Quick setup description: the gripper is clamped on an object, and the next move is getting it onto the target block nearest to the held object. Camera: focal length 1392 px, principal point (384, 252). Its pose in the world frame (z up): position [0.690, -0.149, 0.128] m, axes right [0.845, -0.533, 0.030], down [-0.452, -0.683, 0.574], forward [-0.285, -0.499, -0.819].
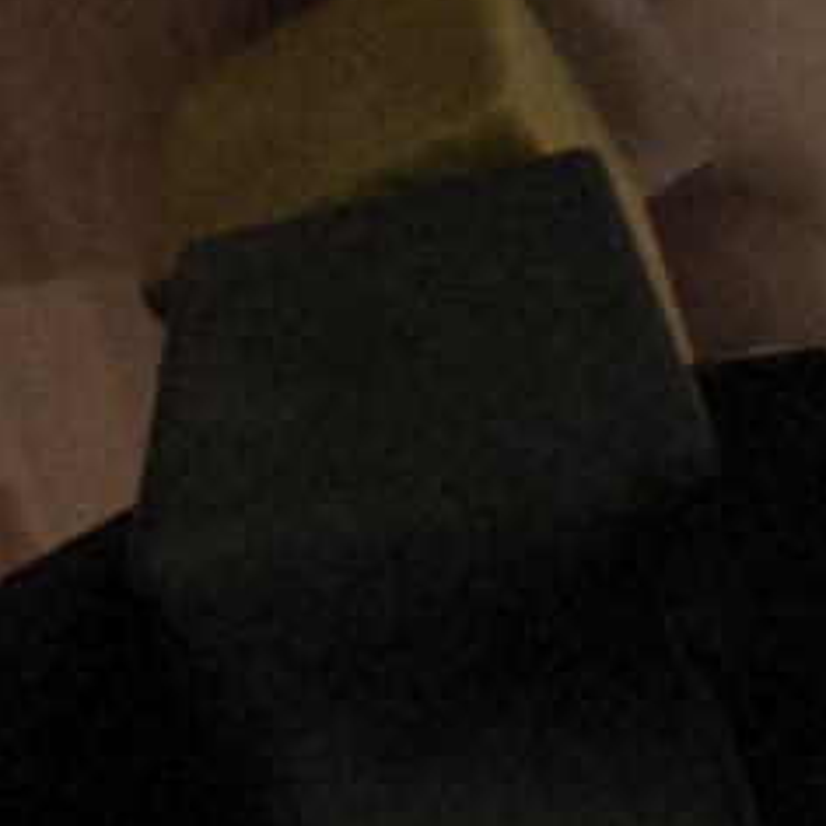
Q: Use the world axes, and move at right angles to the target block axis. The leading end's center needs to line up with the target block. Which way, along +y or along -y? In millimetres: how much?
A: 0.1 mm +y
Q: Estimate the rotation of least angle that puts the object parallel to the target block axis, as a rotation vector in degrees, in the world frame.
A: [4, -3, 0]
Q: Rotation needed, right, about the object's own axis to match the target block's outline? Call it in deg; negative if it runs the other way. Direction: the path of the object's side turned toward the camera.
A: -19
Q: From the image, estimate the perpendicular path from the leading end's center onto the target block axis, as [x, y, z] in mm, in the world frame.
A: [0.0, 0.1, 0.0]
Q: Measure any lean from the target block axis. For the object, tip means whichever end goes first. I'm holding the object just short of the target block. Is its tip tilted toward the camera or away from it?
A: Away from the camera.
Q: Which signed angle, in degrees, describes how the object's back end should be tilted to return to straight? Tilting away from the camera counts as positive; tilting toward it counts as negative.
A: +5°
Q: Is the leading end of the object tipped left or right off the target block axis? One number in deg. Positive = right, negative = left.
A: -1
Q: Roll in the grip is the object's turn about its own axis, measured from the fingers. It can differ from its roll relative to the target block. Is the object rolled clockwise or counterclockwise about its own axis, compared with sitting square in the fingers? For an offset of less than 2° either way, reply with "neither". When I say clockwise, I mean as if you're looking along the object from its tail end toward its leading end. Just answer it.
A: clockwise
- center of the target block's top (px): (429, 350)
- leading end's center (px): (432, 376)
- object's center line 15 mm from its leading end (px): (449, 533)
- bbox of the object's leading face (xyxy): [167, 137, 665, 575]
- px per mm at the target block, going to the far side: 11.7
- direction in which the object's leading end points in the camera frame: [-0.04, -0.50, 0.86]
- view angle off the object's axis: 35°
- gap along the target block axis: 2.6 mm
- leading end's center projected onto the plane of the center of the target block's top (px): (429, 350)
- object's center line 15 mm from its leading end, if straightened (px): (447, 550)
